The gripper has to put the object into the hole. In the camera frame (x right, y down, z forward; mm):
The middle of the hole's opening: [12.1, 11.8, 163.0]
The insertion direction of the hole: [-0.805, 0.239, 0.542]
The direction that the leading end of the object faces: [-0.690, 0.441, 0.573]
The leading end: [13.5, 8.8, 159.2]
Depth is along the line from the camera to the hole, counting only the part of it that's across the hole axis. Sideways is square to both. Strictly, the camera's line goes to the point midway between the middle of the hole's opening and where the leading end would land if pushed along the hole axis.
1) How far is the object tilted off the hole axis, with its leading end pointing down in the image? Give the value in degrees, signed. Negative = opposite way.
13
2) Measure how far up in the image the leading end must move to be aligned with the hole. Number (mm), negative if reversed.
-2.3
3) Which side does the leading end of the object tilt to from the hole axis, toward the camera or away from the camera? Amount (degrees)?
away, 4 degrees
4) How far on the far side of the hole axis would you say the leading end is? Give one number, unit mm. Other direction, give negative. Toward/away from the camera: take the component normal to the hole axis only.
-2.3
